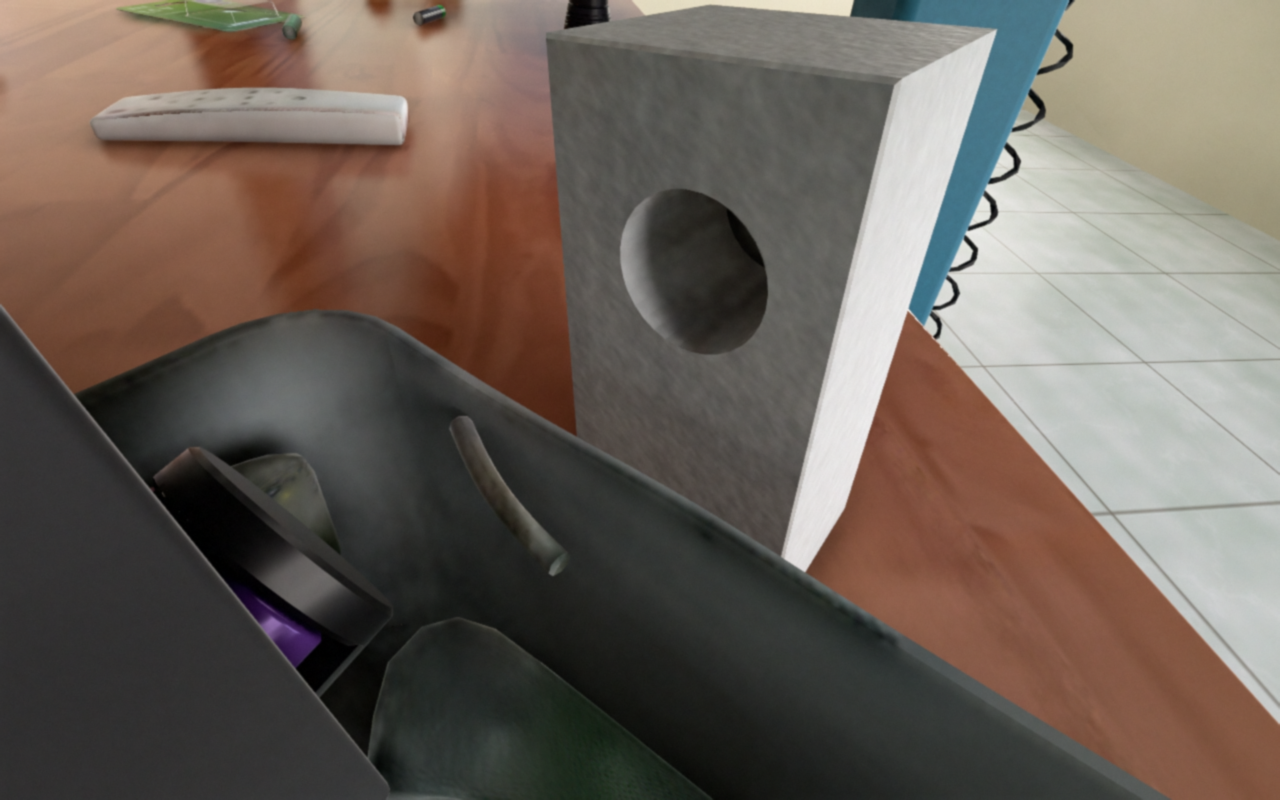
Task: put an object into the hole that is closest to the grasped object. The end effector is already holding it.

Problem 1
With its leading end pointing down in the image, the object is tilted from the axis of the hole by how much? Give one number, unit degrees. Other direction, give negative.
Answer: -11

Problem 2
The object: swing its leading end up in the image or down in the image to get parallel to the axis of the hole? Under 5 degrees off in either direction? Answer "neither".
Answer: down

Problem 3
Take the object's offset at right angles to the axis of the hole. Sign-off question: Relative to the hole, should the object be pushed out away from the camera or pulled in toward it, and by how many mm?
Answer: In toward the camera, 3.3 mm

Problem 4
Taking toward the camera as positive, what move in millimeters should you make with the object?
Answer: 3.3 mm

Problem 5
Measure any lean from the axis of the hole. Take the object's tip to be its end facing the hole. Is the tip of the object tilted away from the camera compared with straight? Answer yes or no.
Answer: no

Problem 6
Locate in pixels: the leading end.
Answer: x=301, y=530

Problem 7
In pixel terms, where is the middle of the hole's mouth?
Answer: x=688, y=277

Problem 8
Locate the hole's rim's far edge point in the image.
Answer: x=638, y=311

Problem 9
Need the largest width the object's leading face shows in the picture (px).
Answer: 263 px

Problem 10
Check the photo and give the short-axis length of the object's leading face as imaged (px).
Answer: 16 px

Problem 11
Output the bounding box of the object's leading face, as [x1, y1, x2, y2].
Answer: [193, 443, 396, 611]

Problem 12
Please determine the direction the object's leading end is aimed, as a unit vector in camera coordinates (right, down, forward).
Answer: [0.59, -0.69, 0.41]

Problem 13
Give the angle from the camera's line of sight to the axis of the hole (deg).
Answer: 40 degrees

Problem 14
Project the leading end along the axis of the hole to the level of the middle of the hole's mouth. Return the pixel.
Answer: x=670, y=281

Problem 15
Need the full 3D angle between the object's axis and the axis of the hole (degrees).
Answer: 17 degrees
